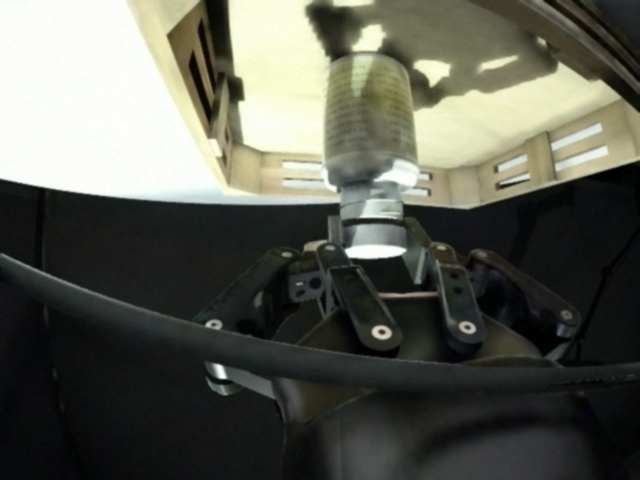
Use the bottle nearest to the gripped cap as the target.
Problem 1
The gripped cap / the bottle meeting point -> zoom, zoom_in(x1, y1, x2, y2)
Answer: zoom_in(300, 170, 430, 300)
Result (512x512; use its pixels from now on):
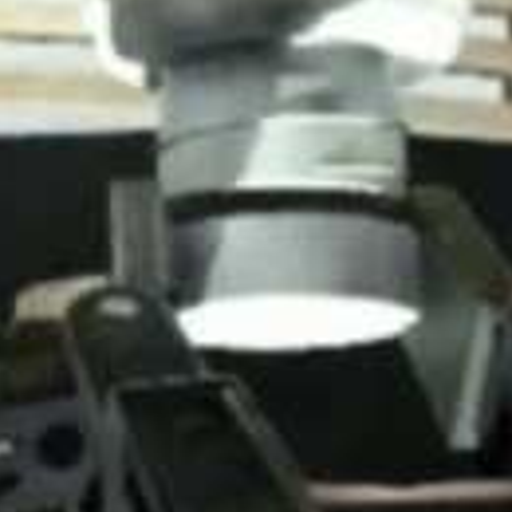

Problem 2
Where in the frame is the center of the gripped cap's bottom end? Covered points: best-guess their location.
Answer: [282, 248]

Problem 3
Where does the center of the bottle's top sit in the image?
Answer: [282, 204]

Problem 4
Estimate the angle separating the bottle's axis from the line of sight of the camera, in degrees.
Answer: 82

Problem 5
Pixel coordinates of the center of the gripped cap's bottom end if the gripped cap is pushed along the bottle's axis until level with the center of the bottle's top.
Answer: [282, 208]

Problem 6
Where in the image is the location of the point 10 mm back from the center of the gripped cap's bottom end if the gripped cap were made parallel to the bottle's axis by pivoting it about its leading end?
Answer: [283, 318]

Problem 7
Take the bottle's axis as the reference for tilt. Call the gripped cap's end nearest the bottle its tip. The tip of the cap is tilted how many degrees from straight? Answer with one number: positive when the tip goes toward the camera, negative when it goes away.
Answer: -8°

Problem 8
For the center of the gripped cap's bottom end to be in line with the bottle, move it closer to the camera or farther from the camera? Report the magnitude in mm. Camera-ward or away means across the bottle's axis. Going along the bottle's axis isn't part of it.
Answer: Can't tell exactly from this view: somewhere between 14.0 mm closer and 3.0 mm farther. I'd look again from closer, or from another side.

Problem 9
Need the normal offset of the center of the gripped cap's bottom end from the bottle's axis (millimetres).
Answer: 4.7
